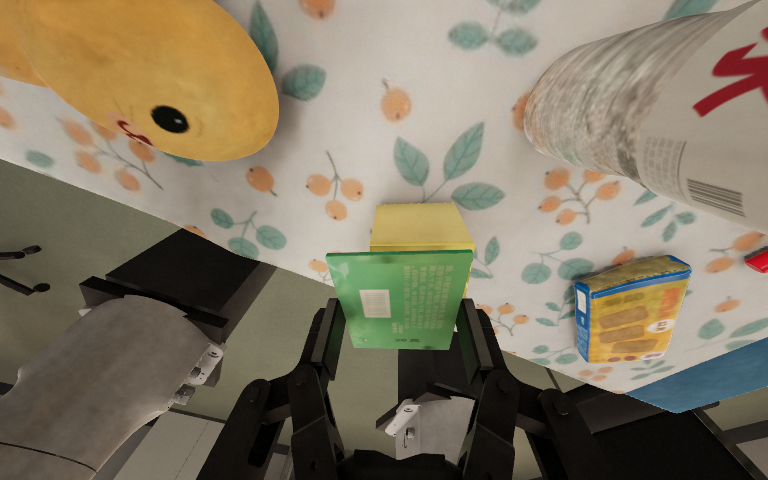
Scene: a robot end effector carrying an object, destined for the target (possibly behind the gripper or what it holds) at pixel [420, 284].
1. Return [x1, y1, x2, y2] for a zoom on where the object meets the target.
[310, 140, 590, 420]
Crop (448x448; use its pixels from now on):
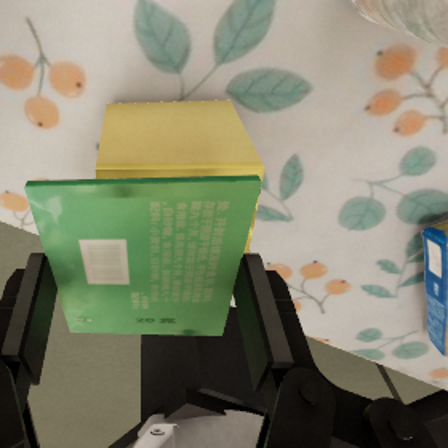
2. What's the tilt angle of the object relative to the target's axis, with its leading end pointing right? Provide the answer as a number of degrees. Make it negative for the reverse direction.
1
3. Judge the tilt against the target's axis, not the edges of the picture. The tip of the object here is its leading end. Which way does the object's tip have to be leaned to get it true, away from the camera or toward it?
Away
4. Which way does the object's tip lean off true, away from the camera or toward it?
Toward
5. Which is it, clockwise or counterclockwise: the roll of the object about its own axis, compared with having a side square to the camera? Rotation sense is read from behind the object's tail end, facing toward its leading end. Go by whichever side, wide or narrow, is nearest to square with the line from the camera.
Counterclockwise
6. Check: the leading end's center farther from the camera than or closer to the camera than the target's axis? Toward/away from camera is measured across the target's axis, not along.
Closer
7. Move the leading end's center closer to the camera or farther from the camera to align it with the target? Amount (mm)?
Farther, 13 mm
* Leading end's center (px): (142, 268)
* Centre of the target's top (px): (176, 230)
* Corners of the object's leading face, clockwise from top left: (23, 177), (259, 174), (221, 329), (71, 326)
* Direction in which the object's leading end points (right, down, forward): [0.05, -0.64, 0.76]
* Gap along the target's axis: 33 mm
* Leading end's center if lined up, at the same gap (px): (182, 290)
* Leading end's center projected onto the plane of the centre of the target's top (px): (142, 210)
